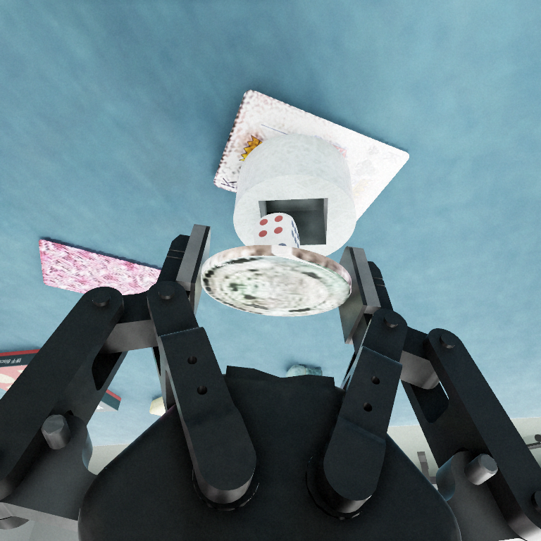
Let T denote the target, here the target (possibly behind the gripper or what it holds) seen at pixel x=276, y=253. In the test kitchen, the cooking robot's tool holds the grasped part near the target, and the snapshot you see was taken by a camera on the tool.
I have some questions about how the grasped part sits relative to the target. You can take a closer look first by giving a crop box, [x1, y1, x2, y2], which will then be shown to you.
[170, 180, 390, 400]
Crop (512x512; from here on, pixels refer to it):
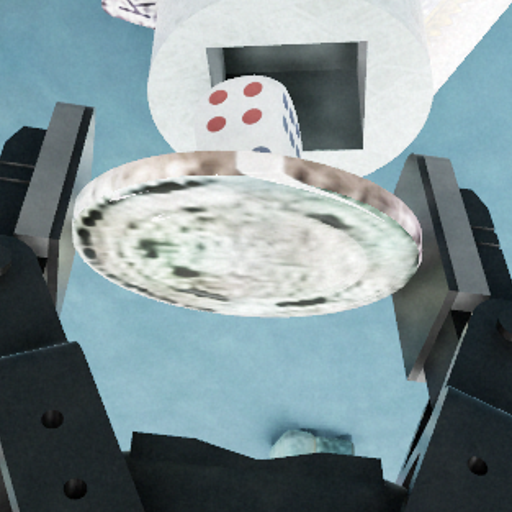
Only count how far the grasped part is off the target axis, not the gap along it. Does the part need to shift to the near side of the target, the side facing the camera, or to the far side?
far
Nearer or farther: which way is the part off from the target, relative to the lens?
Nearer
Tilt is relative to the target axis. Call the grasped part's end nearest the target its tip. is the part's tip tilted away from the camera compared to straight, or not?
no
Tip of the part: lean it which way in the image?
Left
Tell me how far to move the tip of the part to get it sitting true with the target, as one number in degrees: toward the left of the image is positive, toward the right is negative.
2°
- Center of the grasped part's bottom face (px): [245, 238]
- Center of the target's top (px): [248, 169]
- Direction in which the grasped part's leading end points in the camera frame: [0.08, -0.89, 0.44]
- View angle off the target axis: 50 degrees
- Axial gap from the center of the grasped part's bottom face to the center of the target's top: 19.7 mm
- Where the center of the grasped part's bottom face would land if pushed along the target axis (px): [248, 153]
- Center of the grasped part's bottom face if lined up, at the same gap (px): [245, 254]
